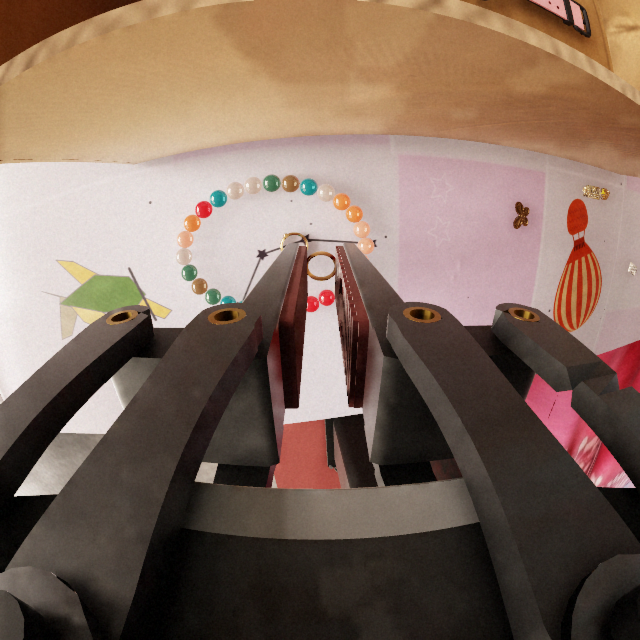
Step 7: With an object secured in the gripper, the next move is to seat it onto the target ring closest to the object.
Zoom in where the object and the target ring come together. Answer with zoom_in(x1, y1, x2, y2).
zoom_in(260, 180, 390, 310)
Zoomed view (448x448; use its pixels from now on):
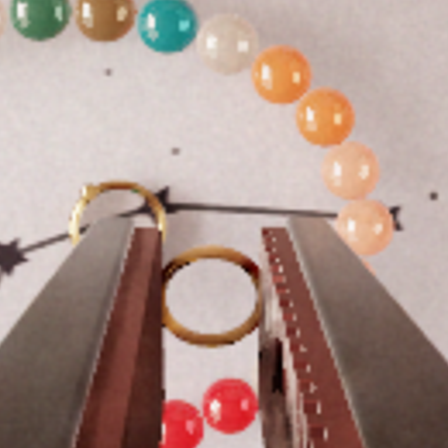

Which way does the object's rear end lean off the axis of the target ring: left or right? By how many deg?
Can't tell exactly from this view: probably between 14 deg left and 29 deg right. A closer look or another angle would help.

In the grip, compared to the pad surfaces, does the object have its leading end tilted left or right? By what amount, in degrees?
Can't tell exactly from this view: somewhere between 5 deg left and 33 deg right. I'd look again from closer, or from another side.

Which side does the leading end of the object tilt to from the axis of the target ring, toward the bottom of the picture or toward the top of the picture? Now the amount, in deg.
Can't tell exactly from this view: probably between 38 deg up and 5 deg down. I'd look again from closer, or from another side.

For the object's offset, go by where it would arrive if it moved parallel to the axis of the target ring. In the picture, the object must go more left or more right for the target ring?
More left

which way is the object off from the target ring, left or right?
right

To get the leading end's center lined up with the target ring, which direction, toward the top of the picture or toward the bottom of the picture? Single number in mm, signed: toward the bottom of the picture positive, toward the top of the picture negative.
-3.8

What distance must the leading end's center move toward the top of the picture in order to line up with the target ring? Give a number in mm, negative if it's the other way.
3.8

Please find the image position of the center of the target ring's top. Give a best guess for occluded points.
(116, 226)

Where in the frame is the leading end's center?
(214, 291)

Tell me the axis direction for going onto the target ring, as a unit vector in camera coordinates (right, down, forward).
[-0.13, -0.40, 0.90]

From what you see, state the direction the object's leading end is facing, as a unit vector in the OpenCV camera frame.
[-0.01, -0.63, 0.78]

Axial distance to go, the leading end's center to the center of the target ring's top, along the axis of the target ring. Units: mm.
Can't tell exactly when looking along the axis: about 15 to 30 mm. A side view would settle it.

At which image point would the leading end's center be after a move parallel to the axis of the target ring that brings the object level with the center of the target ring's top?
(191, 252)
